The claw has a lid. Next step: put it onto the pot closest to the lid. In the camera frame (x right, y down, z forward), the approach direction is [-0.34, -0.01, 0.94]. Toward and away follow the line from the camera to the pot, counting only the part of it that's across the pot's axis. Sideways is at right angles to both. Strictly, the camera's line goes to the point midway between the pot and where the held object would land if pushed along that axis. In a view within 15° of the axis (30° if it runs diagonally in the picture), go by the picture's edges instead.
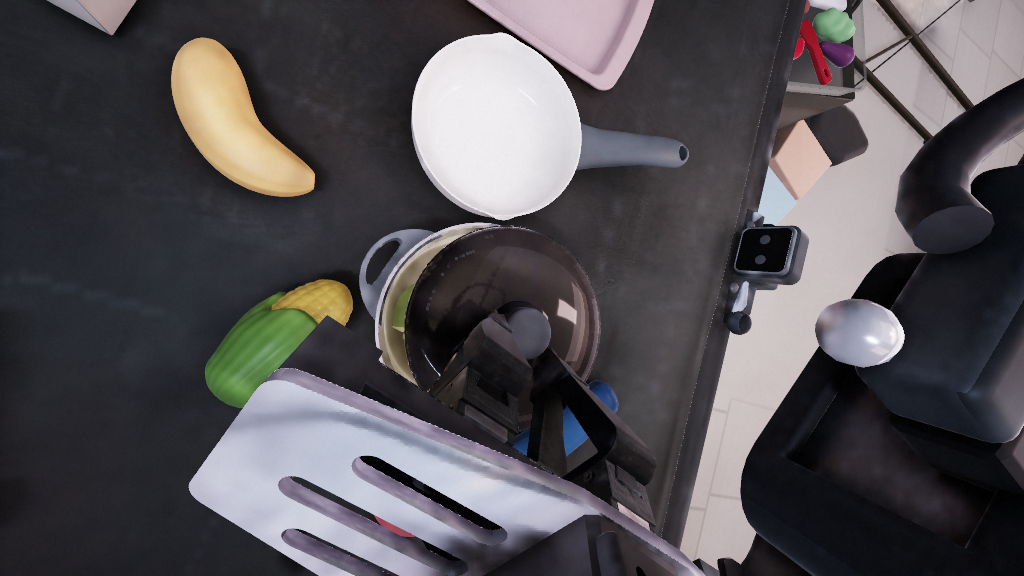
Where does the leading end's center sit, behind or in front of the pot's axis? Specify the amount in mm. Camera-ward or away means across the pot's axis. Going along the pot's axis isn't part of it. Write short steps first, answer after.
Leading end at [508, 327], pot at [484, 326]
Gap along the axis ≈ 3.6 mm
Pushed straight on, it lands at [506, 327]
Its miss has a component of 20.5 px away from the viewer
Scale that way ≈ 1.66 px/mm
Offset = 20.5 / 1.66 = 12.3 mm
Final answer: Behind, 12.3 mm
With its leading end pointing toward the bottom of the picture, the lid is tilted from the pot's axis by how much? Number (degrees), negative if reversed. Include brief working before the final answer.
Leading end at [508, 327]
20 mm back along its center line: [521, 331]
If it were straight, that would be at [521, 332]
The difference has a component of 1.1 px toward the top of the picture
At about 1.94 px/mm, that's 1.1 / 1.94 = 0.6 mm
Its back end leans asin(0.6 / 20) = 2° that way, so its leading end points toward the bottom of the picture
Final answer: 2
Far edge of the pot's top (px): [570, 356]
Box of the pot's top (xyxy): [374, 222, 575, 429]
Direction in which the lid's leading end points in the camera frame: [-0.35, 0.02, 0.94]
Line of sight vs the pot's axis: 17 degrees
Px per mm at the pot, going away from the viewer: 1.7
